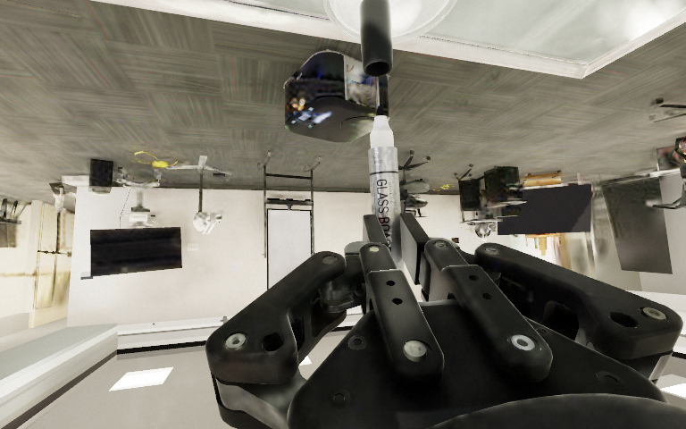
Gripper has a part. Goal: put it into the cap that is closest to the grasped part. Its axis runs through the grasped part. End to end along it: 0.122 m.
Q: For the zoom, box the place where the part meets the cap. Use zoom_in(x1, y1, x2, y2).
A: zoom_in(320, 40, 460, 180)
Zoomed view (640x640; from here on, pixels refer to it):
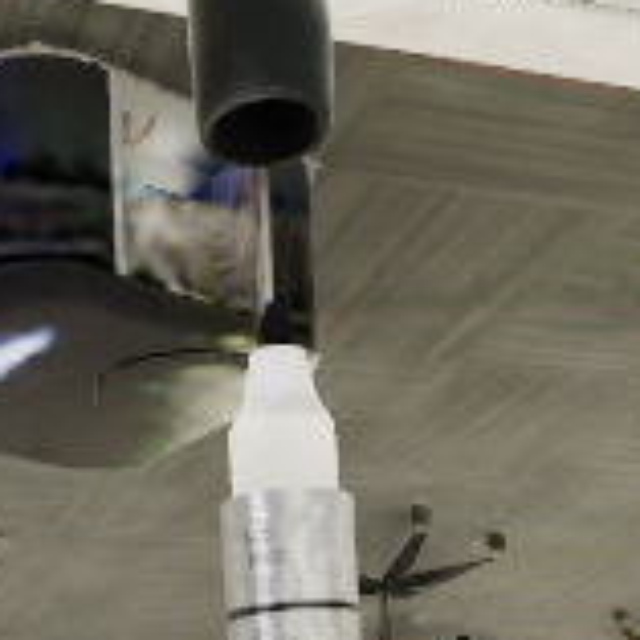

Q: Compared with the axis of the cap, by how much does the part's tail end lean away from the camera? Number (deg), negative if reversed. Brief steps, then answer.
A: Leading end at (273, 300)
30 mm back along its center line: (288, 551)
If it were straight, that would be at (287, 545)
The difference has a component of 7.9 px farther from the camera
At about 2.5 px/mm, that's 7.9 / 2.5 = 3.2 mm
Its tail end leans asin(3.2 / 30) = 6° that way, so its leading end points closer to the camera
Answer: 6

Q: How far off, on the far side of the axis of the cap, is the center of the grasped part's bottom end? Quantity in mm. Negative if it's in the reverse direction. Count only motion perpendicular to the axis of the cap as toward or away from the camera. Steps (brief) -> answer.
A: Leading end at (273, 300), cap at (264, 132)
Gap along the axis ≈ 20.4 mm
Pushed straight in, it lands at (265, 140)
Its miss has a component of 8.2 px farther from the camera
Scale that way ≈ 4.76 px/mm
Offset = 8.2 / 4.76 = 1.7 mm
Answer: 1.7

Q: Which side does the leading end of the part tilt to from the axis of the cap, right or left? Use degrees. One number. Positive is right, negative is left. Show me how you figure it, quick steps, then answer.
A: Leading end at (273, 300)
30 mm back along its center line: (288, 551)
If it were straight, that would be at (287, 545)
The difference has a component of 1.3 px right
At about 8.56 px/mm, that's 1.3 / 8.56 = 0.2 mm
Its tail end leans asin(0.2 / 30) = 0° that way
Answer: 0

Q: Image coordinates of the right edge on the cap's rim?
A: (321, 126)

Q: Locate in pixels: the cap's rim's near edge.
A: (263, 98)

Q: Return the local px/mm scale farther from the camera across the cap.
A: 4.8

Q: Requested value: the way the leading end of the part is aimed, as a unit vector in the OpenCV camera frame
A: [-0.06, -1.00, 0.03]

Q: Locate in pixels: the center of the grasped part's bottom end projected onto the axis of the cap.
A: (273, 293)
